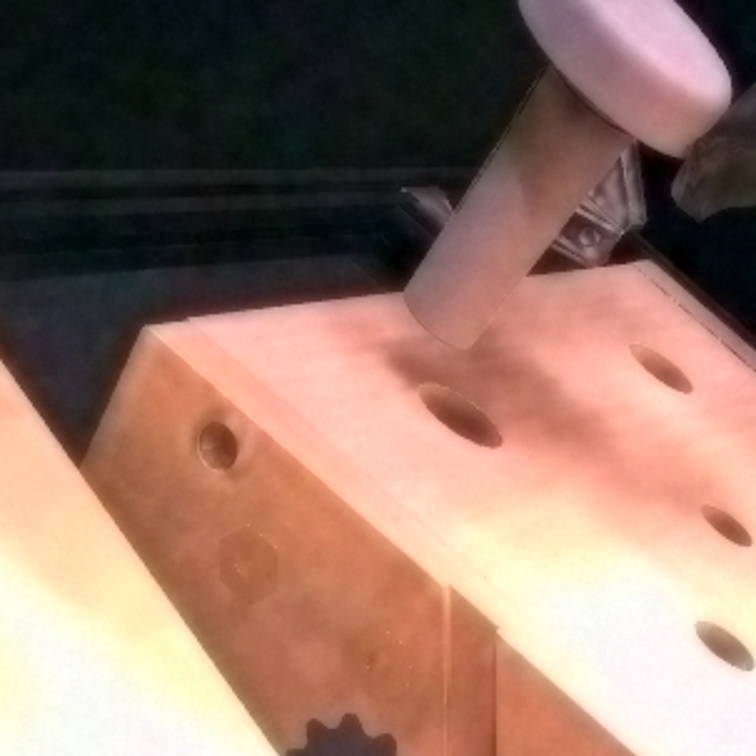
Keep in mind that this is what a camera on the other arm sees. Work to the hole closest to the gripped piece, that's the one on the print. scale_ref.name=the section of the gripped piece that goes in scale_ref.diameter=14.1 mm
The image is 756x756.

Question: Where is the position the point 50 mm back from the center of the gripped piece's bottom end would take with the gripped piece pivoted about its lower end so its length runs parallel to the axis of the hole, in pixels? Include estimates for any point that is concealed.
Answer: [603, 22]

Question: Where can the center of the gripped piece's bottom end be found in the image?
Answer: [437, 319]

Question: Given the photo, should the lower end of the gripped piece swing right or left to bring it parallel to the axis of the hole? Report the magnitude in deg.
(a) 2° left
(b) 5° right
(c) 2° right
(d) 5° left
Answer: b

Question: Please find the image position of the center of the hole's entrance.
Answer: [460, 415]

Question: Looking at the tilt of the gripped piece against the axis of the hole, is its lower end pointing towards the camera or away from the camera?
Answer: away

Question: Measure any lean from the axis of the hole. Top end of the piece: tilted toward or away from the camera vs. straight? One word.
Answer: toward

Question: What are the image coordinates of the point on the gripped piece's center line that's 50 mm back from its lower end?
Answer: [625, 49]

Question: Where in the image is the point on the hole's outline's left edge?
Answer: [419, 386]

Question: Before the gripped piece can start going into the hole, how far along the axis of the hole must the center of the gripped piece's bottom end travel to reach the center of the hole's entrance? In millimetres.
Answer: 11.0 mm

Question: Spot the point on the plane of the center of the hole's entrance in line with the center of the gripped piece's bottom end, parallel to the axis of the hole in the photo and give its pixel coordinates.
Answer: [404, 377]

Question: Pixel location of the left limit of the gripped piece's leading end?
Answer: [403, 290]

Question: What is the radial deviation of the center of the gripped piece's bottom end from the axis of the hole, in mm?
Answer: 11.0 mm
